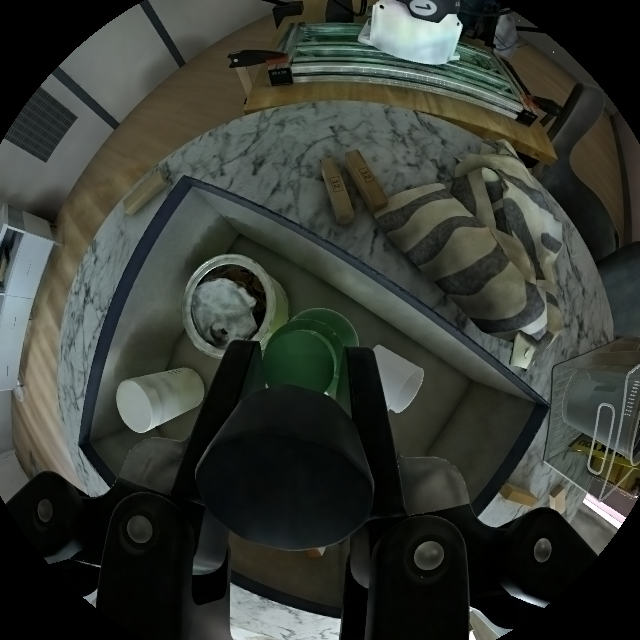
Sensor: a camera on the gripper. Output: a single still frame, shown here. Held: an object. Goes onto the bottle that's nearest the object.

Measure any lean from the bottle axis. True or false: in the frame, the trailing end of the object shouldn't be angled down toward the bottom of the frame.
True
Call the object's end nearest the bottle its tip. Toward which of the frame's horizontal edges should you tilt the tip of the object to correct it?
Toward the bottom edge
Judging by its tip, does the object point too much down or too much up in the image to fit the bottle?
up
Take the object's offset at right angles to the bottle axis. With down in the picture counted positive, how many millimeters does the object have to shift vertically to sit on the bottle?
-9 mm
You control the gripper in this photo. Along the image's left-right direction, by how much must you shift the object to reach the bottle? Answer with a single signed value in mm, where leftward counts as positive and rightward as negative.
+3 mm
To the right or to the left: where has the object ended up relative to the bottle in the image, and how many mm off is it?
To the right, 3 mm
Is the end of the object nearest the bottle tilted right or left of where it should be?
left
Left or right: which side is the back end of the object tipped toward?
Right
